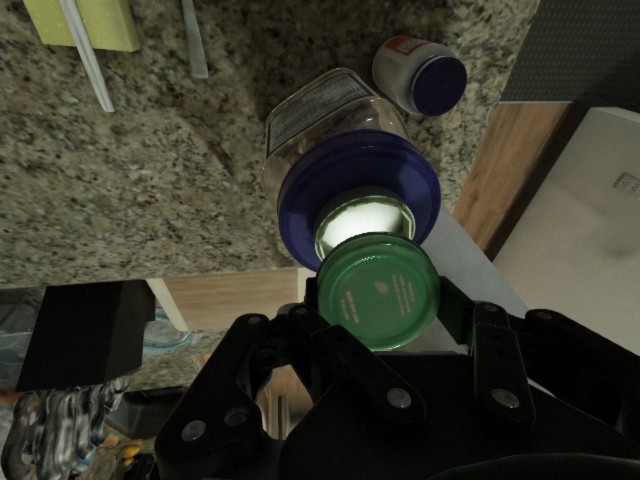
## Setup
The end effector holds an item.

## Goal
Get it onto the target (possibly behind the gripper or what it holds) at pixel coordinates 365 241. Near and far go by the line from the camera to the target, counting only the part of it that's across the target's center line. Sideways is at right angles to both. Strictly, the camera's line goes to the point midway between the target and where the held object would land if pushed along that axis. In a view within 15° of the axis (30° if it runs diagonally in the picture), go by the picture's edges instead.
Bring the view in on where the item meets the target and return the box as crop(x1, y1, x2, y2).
crop(260, 150, 470, 360)
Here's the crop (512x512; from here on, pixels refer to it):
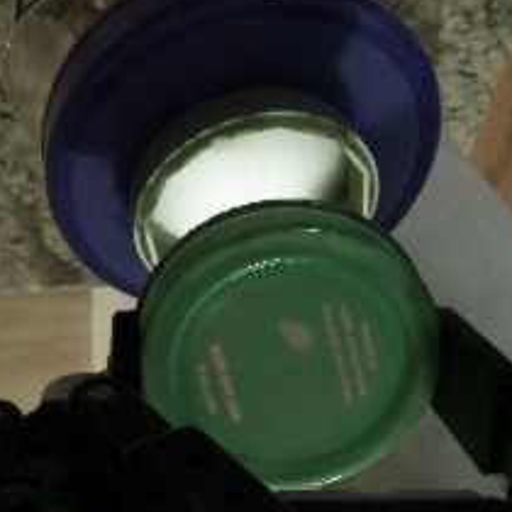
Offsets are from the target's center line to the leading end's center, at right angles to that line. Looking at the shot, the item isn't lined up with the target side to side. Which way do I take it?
Right
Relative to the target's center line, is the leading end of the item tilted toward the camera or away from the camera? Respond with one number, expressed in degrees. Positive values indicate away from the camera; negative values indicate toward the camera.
23
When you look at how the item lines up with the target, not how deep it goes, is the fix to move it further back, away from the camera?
No
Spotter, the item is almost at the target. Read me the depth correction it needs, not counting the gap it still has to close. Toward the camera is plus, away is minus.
+9.4 mm
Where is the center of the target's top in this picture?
(257, 221)
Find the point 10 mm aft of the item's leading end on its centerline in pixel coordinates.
(286, 358)
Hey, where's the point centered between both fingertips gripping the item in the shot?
(274, 333)
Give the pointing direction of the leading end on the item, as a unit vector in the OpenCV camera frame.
[0.00, -0.33, 0.94]
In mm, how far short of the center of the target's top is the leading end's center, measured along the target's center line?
31.1 mm
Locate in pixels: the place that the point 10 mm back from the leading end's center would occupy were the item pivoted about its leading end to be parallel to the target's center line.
(290, 370)
